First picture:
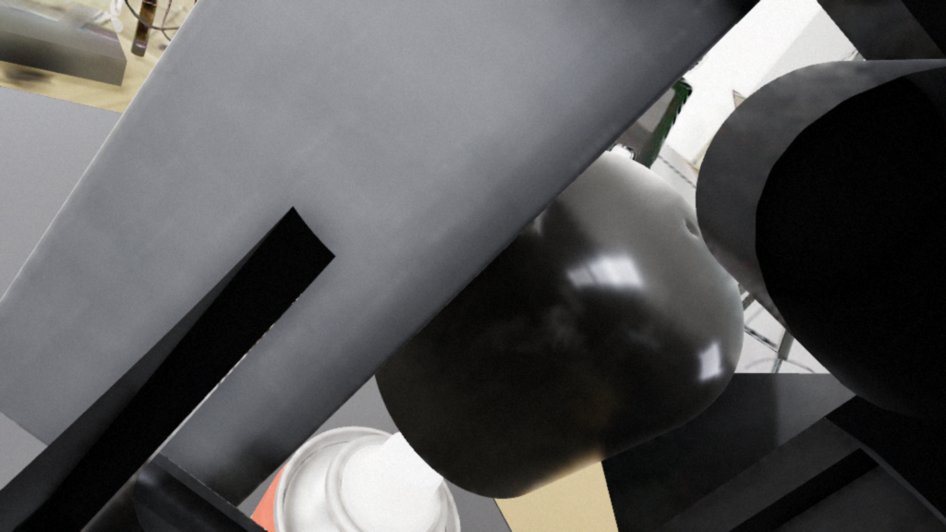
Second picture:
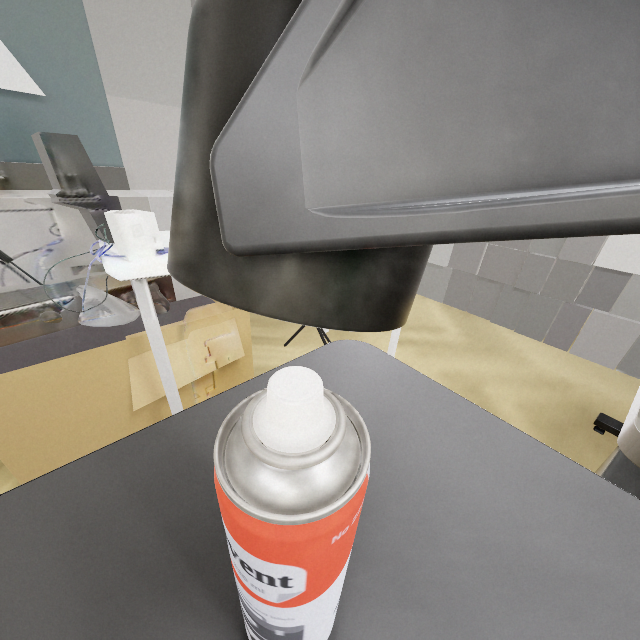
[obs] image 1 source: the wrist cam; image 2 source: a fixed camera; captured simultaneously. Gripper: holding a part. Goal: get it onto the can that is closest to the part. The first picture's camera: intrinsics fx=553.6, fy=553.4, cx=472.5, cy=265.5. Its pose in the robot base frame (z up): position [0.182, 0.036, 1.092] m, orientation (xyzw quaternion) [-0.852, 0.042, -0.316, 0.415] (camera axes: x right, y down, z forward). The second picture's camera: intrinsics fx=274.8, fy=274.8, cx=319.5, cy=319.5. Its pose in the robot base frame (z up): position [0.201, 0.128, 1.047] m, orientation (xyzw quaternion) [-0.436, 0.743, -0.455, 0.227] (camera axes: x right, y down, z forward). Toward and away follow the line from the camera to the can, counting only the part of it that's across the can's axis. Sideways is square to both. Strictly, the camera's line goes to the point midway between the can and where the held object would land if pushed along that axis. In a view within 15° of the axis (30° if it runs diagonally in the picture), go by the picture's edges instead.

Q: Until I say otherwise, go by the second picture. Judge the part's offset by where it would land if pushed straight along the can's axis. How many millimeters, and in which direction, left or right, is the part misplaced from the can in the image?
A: 0.8 mm, left
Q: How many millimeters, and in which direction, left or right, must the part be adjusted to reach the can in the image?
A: 0.8 mm, right
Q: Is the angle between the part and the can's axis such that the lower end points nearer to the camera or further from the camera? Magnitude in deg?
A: 10° nearer
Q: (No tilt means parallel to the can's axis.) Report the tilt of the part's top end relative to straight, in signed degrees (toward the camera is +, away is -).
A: -10°
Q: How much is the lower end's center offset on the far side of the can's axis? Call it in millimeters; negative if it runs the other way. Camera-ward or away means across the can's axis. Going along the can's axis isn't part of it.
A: -1.3
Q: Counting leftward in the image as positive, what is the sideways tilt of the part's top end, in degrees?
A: -11°
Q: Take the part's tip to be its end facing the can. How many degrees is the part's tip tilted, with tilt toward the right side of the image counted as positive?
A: -11°
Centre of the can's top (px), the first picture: (416, 458)
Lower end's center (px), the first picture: (476, 370)
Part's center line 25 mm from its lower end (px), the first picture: (561, 314)
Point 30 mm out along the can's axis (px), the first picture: (481, 376)
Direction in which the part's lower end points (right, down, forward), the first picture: [-0.63, 0.53, 0.57]
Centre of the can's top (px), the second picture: (296, 382)
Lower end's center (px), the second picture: (294, 286)
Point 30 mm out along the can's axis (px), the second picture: (298, 285)
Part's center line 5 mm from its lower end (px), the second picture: (299, 265)
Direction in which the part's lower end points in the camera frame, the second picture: [-0.24, 0.92, 0.29]
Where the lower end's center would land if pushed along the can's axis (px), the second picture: (293, 385)
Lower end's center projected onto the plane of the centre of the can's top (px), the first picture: (412, 453)
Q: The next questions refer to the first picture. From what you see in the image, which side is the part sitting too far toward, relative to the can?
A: The left
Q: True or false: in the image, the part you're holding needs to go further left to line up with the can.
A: False
